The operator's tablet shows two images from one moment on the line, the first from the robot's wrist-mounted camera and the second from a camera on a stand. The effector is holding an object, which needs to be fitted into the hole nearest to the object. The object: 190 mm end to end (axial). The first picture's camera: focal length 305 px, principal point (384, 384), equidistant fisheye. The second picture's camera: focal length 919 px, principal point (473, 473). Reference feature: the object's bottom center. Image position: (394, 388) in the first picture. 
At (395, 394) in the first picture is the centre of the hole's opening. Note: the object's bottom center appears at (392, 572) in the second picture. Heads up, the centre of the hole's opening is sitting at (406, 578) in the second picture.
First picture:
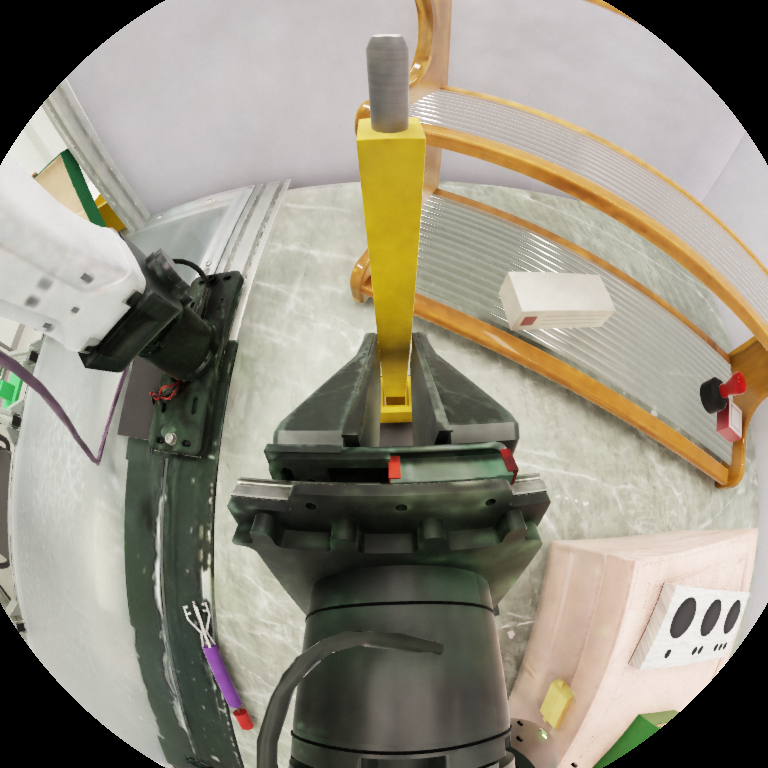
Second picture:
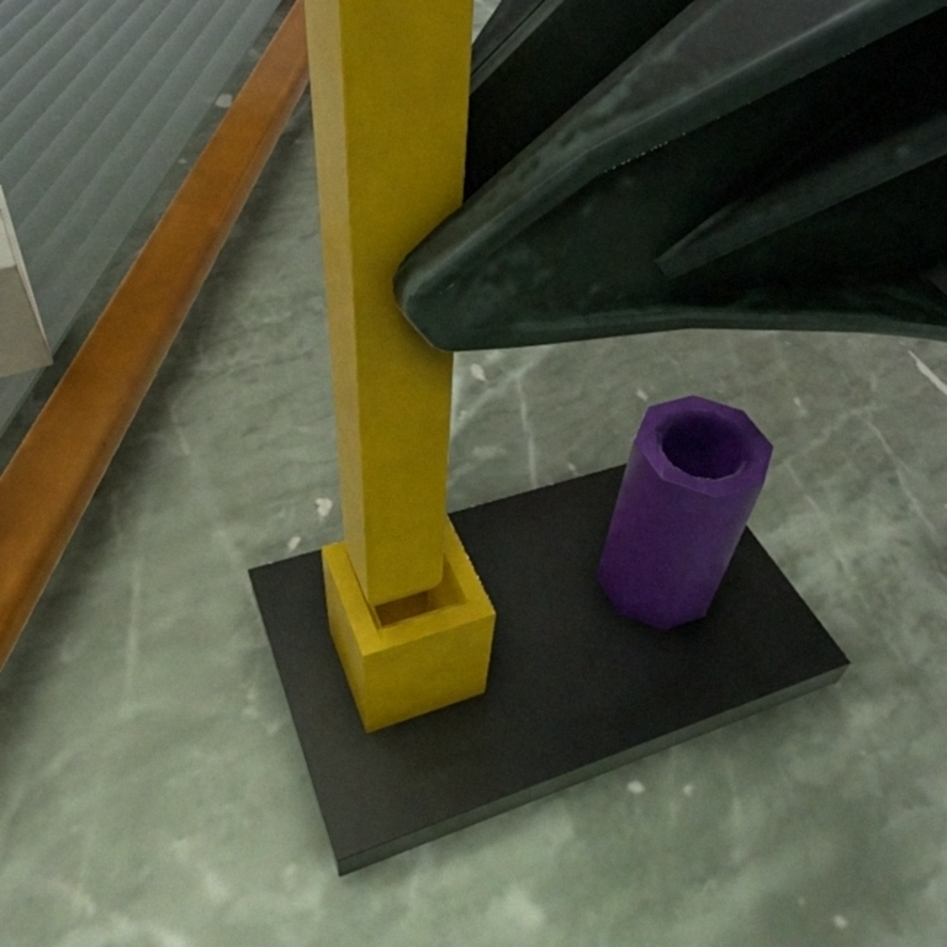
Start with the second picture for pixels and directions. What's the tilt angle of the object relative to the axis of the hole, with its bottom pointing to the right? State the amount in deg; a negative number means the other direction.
0
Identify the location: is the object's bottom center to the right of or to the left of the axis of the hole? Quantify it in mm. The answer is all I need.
Left, 2.6 mm
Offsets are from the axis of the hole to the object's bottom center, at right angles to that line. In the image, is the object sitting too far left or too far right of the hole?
Left
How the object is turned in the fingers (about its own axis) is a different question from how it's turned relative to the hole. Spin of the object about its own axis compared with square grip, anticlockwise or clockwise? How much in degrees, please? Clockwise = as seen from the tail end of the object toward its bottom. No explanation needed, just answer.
Anticlockwise, 1°
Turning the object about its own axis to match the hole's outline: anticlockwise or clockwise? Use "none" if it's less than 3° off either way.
none
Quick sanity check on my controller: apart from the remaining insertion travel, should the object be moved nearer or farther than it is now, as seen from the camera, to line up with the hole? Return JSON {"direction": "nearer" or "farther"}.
{"direction": "farther"}
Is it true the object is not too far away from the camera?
Yes
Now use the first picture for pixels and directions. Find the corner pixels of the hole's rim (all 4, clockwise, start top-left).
(383, 383), (407, 382), (408, 405), (383, 406)
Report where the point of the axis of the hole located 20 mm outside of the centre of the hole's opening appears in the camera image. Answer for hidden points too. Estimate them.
(395, 384)
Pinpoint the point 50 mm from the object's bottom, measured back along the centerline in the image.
(394, 356)
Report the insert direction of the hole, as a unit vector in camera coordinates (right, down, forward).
[0.04, 0.35, 0.94]
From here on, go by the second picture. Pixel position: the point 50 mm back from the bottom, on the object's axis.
(390, 368)
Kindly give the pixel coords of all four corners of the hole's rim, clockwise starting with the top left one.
(350, 557), (432, 533), (464, 601), (378, 628)
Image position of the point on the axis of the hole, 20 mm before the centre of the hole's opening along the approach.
(407, 512)
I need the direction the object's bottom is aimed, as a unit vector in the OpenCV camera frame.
[-0.06, 0.67, 0.74]
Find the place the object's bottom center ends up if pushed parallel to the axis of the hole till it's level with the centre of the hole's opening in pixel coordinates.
(392, 585)
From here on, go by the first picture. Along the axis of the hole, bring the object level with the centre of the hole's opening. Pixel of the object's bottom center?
(394, 390)
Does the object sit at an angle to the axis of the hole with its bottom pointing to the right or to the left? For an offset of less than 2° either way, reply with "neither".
neither
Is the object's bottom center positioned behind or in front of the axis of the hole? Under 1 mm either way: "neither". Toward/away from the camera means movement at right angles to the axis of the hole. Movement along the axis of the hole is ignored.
Behind
